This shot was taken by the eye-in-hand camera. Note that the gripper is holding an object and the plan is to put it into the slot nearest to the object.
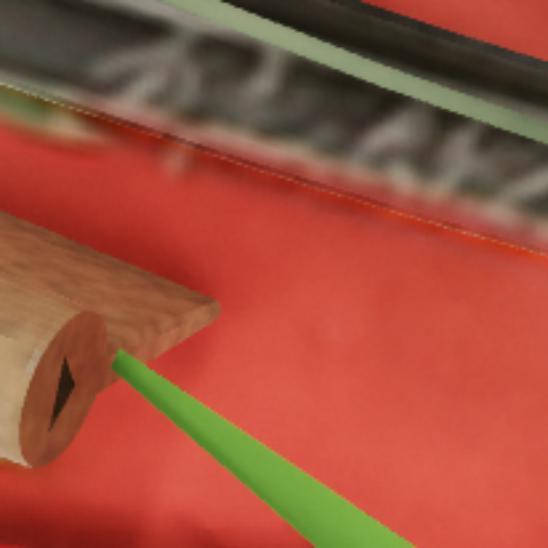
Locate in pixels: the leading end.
(116, 357)
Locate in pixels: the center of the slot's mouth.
(65, 390)
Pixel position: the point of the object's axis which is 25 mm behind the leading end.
(342, 529)
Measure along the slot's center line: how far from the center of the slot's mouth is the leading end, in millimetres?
3.5 mm
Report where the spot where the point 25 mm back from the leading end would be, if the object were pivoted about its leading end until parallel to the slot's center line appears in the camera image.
(383, 466)
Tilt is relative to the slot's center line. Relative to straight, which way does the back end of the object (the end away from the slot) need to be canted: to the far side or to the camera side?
Far side
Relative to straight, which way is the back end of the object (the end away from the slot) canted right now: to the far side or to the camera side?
Camera side
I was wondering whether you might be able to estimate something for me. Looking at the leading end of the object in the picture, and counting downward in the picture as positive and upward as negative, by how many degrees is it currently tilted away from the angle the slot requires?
-15°
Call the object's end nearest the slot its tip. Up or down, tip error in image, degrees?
Up 15°
